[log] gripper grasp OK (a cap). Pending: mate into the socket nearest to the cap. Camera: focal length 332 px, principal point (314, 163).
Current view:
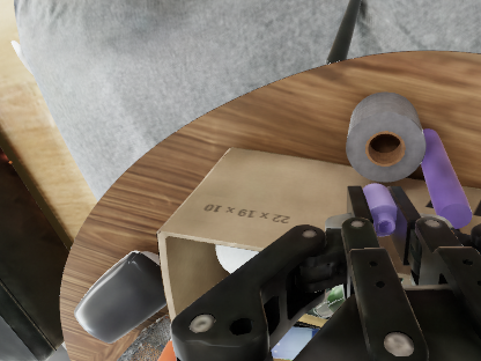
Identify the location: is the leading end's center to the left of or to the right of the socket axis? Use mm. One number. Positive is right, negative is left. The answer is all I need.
-6.6

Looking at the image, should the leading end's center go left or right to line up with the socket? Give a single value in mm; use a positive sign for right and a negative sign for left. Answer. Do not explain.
+6.6

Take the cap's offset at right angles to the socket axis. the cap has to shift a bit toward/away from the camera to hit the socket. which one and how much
toward, 4.1 mm

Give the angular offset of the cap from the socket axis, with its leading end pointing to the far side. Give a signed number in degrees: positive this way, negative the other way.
+1.2
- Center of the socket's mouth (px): (385, 149)
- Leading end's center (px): (373, 196)
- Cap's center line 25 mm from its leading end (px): (384, 226)
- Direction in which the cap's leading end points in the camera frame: [-0.02, -0.44, 0.90]
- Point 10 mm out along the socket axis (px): (385, 156)
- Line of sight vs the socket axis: 26.0 deg
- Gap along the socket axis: 45.6 mm
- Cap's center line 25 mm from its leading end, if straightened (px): (373, 228)
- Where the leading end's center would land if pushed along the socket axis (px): (374, 155)
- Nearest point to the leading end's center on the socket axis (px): (387, 189)
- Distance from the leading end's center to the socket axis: 7.7 mm
